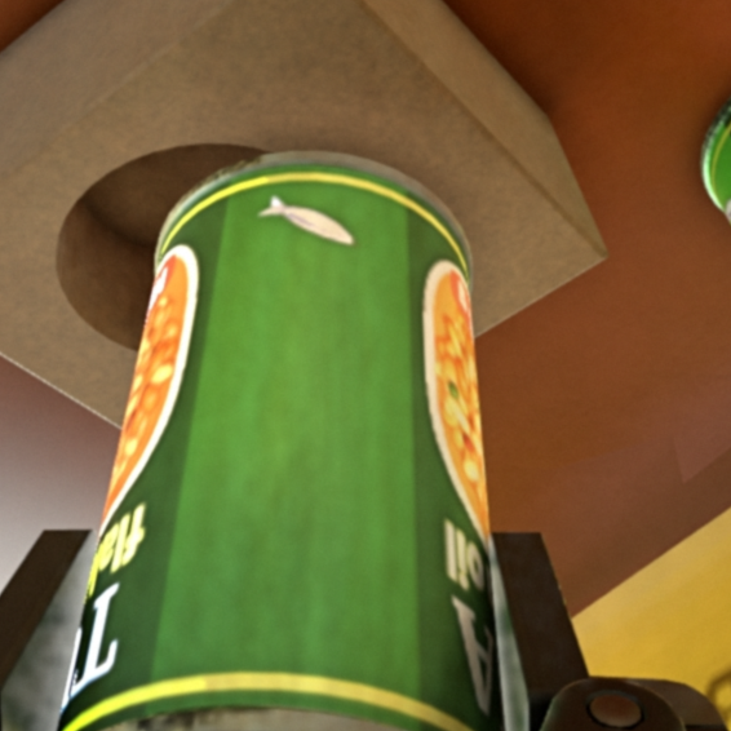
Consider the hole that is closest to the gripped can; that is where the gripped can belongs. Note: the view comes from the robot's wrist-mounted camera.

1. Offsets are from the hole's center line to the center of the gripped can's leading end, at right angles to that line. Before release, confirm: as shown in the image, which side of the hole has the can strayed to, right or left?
Right

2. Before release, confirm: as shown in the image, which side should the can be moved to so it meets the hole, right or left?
Left

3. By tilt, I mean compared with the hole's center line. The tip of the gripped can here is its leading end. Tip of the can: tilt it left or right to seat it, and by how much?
Left by 9°

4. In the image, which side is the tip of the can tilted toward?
Right

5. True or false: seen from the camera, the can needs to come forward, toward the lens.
False
